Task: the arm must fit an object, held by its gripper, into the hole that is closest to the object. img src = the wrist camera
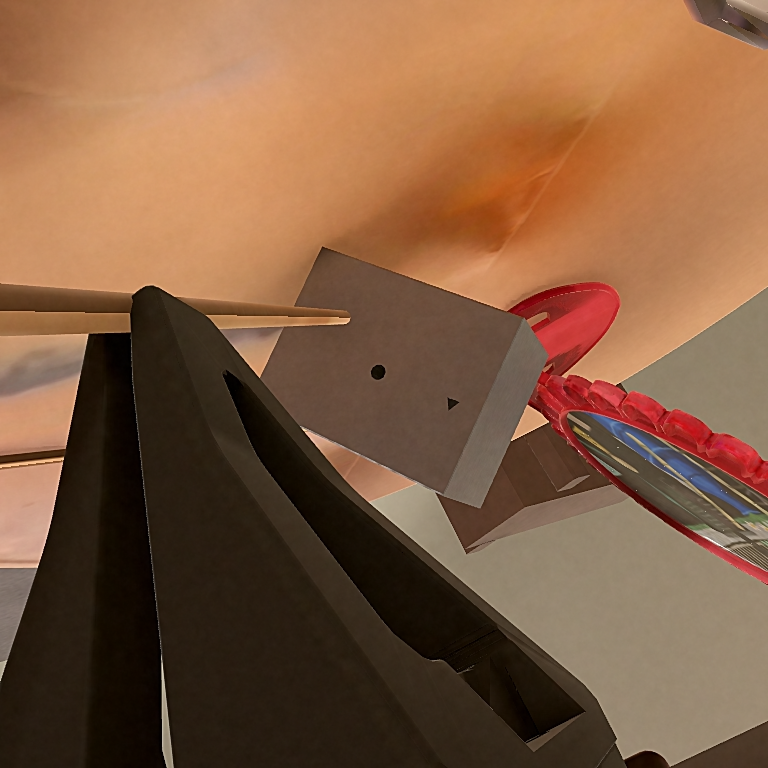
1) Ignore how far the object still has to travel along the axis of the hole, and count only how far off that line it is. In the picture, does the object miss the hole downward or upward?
It misses upward in the picture.

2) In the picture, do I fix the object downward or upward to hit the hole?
Fix it downward in the picture.

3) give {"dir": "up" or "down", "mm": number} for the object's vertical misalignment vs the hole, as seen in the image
{"dir": "up", "mm": 8.1}

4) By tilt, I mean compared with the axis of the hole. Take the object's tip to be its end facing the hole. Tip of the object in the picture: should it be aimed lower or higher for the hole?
lower

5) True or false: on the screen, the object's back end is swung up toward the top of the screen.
False

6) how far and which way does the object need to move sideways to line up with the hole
2.2 mm left

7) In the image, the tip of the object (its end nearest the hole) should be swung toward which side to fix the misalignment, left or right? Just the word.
right

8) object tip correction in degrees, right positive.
10

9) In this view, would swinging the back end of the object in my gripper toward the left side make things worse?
No
